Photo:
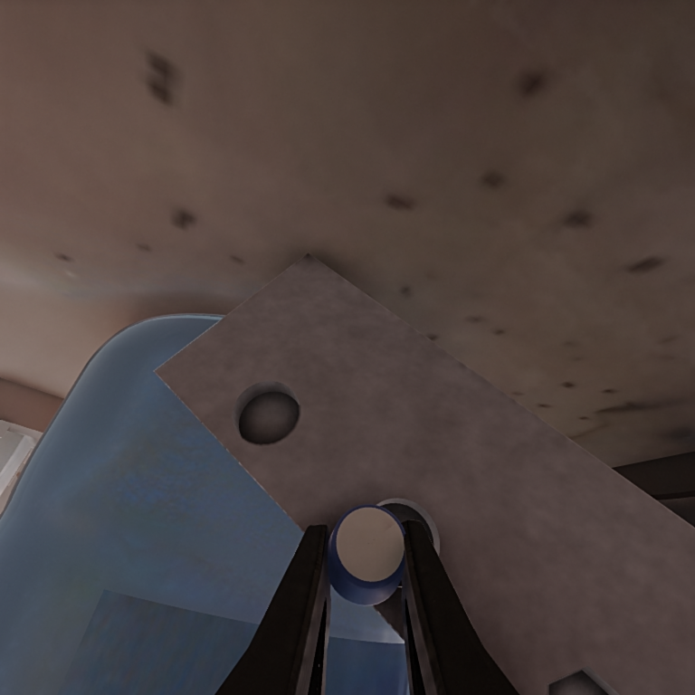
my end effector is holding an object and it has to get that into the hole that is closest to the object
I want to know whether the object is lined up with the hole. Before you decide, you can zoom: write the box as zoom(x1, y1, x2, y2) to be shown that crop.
zoom(230, 435, 490, 695)
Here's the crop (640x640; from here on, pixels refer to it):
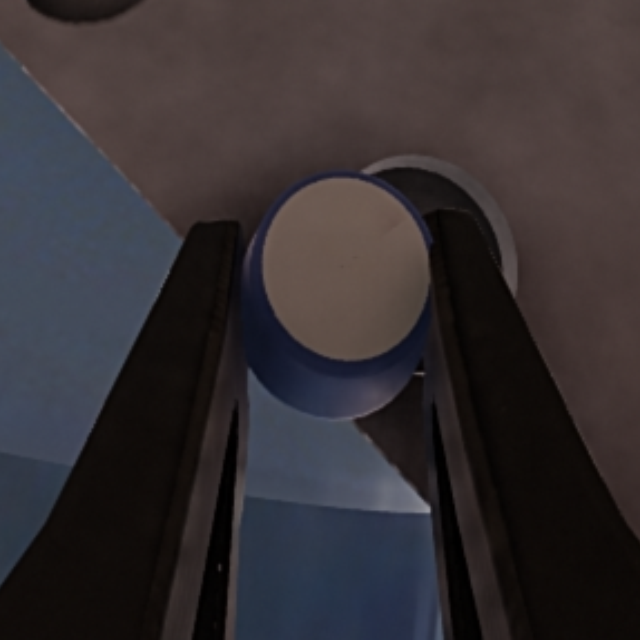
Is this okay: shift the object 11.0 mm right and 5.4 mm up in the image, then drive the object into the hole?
Not yet. Swing the object's back end 4 degrees left and 10 degrees down in the image, pivoting on its leading end. Then make that move, and slide it straight in.
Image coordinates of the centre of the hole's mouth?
[418, 259]
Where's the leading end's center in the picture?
[331, 305]
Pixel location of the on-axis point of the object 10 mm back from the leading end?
[340, 279]
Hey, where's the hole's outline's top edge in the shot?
[411, 154]
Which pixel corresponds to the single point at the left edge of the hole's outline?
[319, 259]
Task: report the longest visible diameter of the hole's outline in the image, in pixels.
222
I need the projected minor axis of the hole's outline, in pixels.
195
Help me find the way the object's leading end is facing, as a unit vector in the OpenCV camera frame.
[-0.05, 0.65, 0.76]
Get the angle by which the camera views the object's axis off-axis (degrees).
13
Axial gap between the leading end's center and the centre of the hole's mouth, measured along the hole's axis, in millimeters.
Hard to tell when looking along the axis: about 13 to 27 mm. A side view would help.
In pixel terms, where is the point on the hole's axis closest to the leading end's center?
[435, 246]
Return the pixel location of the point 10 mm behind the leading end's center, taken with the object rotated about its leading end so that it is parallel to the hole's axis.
[334, 300]
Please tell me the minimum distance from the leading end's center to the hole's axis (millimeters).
12.3
